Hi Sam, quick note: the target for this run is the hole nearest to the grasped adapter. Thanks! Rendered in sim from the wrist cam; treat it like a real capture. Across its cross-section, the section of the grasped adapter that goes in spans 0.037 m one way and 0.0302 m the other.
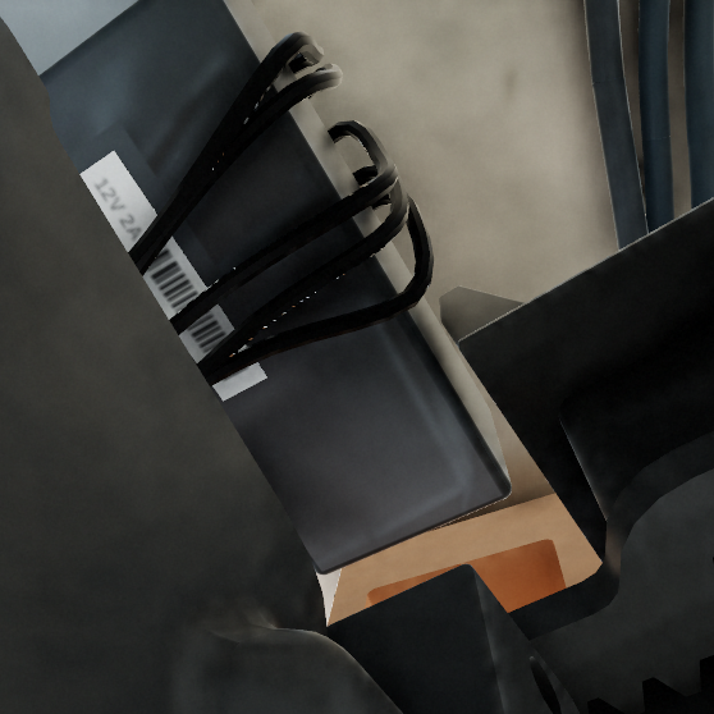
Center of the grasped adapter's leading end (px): x=410, y=492
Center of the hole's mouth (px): x=458, y=607
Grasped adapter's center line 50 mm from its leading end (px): x=263, y=266
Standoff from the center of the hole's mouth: 24 mm
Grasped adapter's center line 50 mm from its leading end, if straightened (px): x=301, y=239
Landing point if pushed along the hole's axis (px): x=459, y=606
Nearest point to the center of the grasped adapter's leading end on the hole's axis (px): x=408, y=493
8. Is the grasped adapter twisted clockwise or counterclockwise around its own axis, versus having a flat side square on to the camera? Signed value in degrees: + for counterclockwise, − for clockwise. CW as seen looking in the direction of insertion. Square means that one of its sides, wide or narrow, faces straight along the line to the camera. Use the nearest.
-15
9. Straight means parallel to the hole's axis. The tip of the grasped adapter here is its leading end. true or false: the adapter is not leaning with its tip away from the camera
false
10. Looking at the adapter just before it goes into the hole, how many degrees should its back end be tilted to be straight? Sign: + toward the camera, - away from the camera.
-9°
